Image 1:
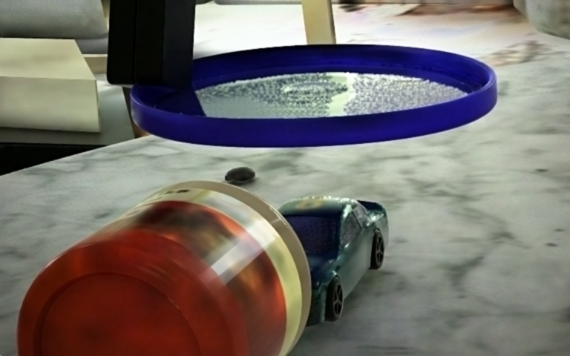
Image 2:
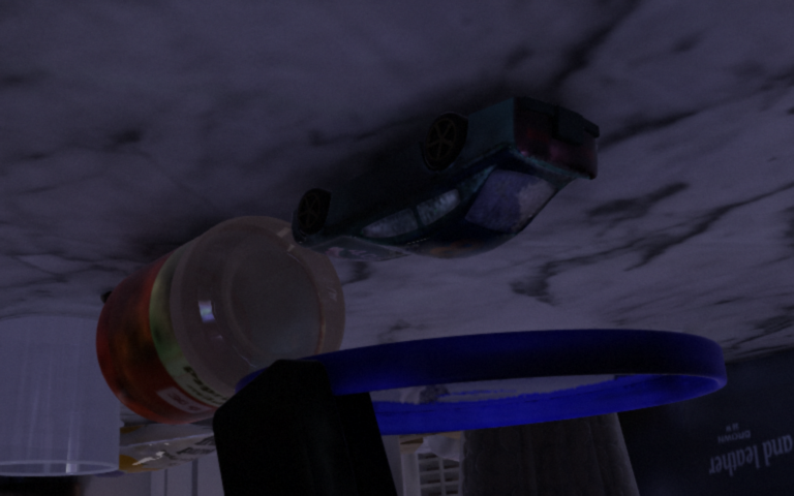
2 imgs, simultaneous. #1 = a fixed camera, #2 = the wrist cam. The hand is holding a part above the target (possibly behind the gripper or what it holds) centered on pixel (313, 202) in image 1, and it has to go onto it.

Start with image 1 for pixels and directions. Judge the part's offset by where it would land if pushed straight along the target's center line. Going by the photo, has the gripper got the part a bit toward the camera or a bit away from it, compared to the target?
A bit toward the camera, 1.0 mm.
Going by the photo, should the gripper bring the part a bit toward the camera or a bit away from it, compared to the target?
A bit away from the camera, 1.0 mm.
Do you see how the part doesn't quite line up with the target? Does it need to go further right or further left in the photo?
It needs to go further left.
